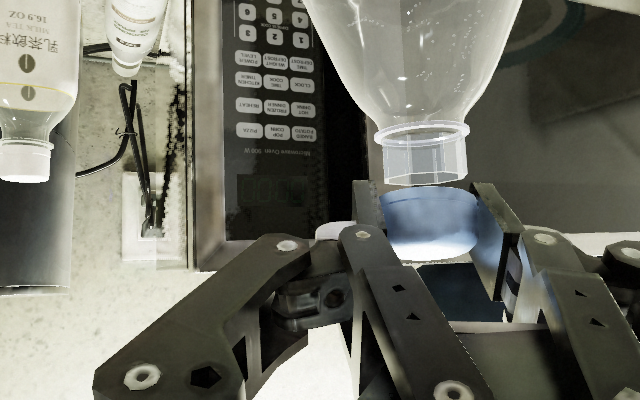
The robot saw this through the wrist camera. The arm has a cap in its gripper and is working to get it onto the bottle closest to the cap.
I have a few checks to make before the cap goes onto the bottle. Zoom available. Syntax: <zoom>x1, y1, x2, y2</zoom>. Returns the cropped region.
<zoom>340, 150, 490, 300</zoom>
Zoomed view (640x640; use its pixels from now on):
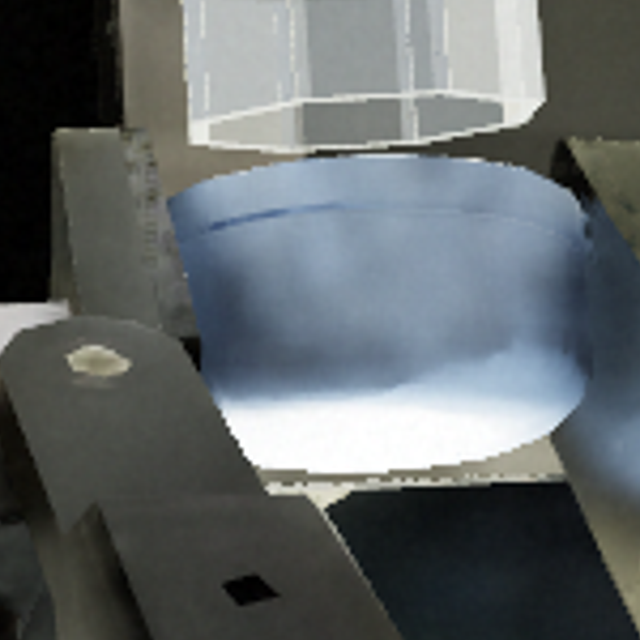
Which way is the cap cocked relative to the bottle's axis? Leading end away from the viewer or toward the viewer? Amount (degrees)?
12° away
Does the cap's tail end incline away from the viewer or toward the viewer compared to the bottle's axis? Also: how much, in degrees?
12° toward
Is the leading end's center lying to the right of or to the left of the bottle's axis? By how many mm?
0.9 mm left
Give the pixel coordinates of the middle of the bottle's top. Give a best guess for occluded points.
(360, 124)
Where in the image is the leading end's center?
(354, 224)
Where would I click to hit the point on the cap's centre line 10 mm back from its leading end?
(360, 353)
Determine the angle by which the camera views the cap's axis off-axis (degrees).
72
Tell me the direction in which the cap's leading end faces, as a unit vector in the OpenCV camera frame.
[0.02, -0.95, 0.32]
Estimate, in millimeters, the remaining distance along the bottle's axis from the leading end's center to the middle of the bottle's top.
7.5 mm
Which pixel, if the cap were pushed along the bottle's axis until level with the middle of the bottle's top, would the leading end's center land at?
(348, 125)
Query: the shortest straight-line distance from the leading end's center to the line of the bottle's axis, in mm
0.9
